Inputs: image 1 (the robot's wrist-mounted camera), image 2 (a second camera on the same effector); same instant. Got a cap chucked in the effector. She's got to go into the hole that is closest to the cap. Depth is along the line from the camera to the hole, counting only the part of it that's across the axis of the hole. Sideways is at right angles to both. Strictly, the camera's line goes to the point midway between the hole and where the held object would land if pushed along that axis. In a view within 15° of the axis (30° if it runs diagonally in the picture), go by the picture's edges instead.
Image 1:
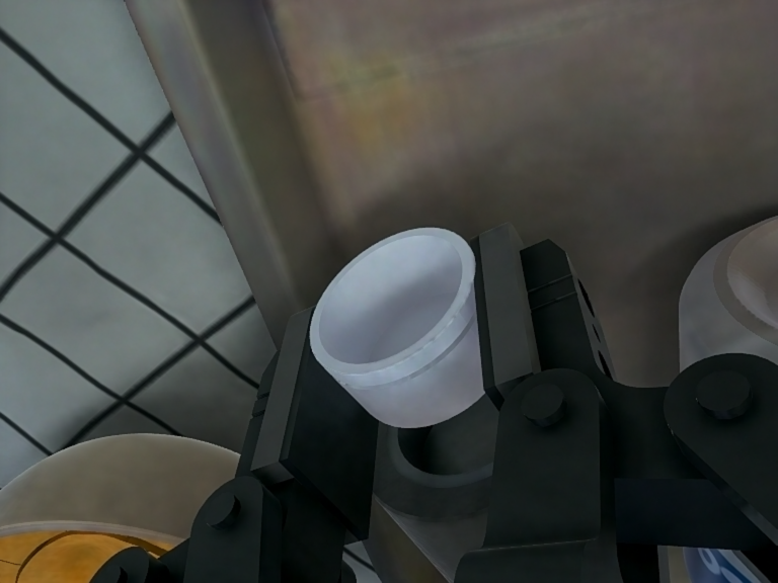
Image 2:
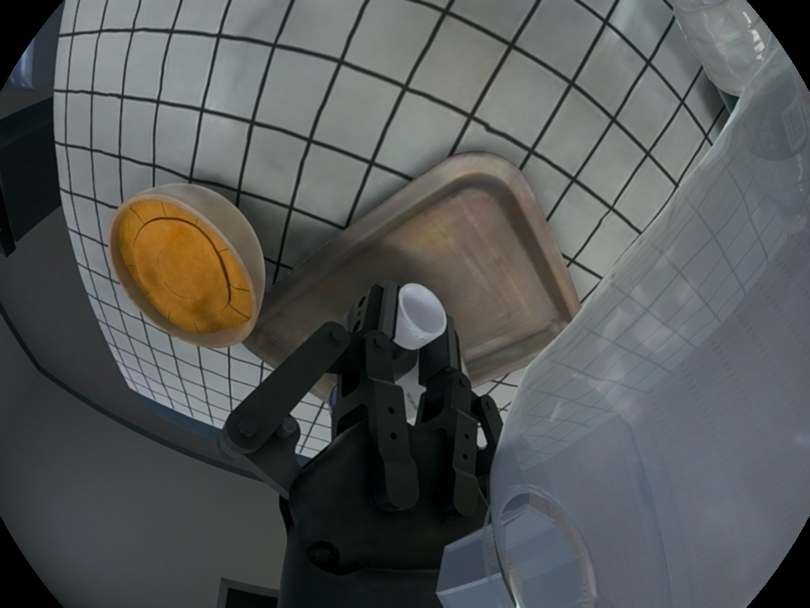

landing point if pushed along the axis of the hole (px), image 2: (386, 340)
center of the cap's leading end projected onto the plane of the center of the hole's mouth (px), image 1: (476, 415)

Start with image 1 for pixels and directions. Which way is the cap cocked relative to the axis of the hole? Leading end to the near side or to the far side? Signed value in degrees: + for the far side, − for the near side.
7

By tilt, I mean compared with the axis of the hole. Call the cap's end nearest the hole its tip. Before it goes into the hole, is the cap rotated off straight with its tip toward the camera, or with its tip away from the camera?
It's rotated with its tip away from the camera.

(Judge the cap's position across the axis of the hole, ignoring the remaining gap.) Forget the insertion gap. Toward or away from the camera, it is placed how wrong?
Too much toward the camera

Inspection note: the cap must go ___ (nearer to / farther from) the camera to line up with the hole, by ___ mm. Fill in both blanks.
Farther from, 3.5 mm
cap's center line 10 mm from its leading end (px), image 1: (407, 321)
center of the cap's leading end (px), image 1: (435, 355)
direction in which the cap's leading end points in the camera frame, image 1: [0.50, 0.63, 0.59]
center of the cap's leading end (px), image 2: (404, 324)
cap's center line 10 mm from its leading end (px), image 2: (415, 315)
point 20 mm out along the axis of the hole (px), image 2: (406, 315)
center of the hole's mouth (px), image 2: (384, 335)
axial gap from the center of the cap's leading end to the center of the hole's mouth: 0.0165 m
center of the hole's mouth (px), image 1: (469, 405)
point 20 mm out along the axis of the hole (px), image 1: (419, 333)

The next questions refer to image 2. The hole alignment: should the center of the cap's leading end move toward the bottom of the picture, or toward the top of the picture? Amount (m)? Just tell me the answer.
0.0028 m up

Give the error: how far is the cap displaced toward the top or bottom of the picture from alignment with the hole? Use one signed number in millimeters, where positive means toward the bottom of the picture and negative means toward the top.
+2.8 mm
